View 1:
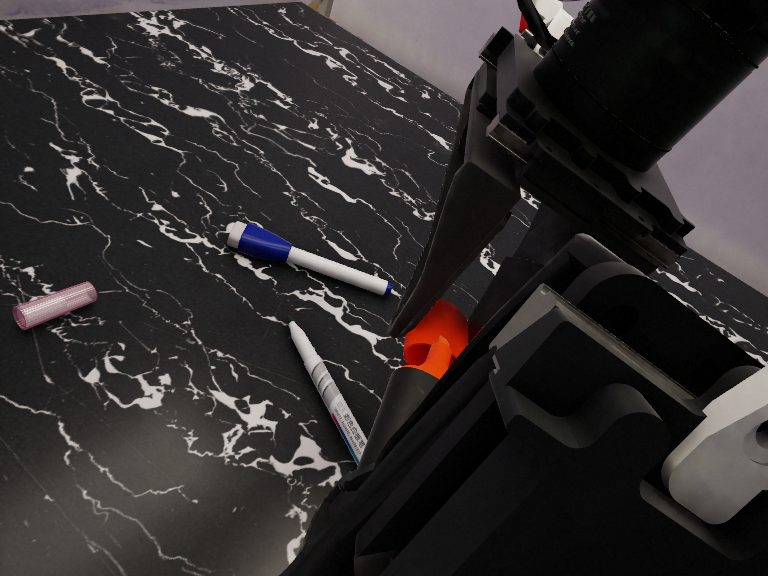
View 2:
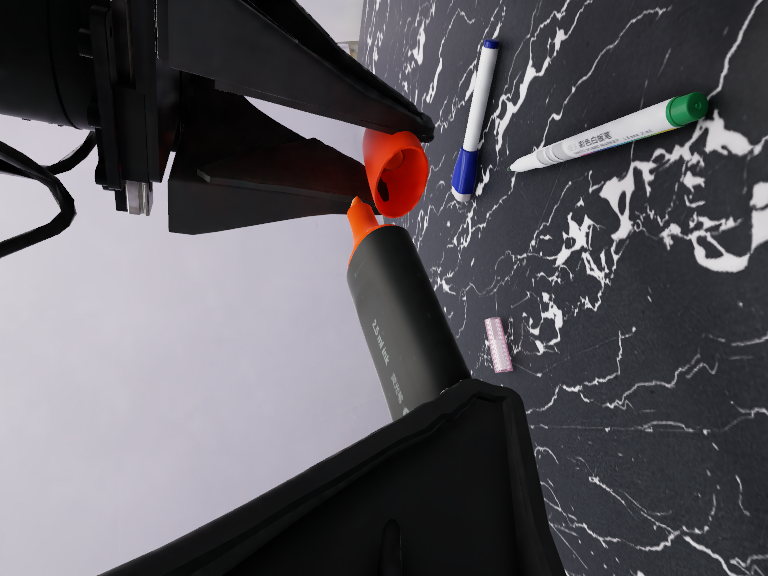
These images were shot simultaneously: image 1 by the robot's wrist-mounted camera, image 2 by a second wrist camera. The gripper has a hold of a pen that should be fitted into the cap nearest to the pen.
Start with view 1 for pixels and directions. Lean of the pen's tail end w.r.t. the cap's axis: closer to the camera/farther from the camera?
Farther
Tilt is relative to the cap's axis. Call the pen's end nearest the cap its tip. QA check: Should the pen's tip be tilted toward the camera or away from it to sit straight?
The tip should be tilted 4° away from the camera.
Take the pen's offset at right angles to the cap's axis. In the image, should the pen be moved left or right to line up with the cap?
Left
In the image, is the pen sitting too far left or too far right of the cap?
Right
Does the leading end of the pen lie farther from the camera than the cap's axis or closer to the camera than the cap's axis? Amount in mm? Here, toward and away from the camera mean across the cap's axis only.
Closer, 15.6 mm
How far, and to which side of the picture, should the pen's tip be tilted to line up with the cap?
8° to the left
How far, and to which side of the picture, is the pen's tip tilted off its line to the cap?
8° to the right
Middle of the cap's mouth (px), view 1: (435, 364)
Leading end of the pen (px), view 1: (444, 338)
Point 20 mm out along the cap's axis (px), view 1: (431, 402)
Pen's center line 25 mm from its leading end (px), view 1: (429, 388)
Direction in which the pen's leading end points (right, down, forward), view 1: [0.27, -0.60, 0.75]
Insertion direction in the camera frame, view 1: [0.13, -0.57, 0.81]
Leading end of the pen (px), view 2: (354, 199)
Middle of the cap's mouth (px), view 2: (401, 184)
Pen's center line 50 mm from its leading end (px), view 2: (402, 328)
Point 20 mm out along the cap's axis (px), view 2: (415, 221)
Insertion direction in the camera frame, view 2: [-0.18, -0.70, 0.69]
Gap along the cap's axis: 2.9 mm
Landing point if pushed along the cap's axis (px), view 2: (353, 193)
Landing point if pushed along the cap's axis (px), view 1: (445, 333)
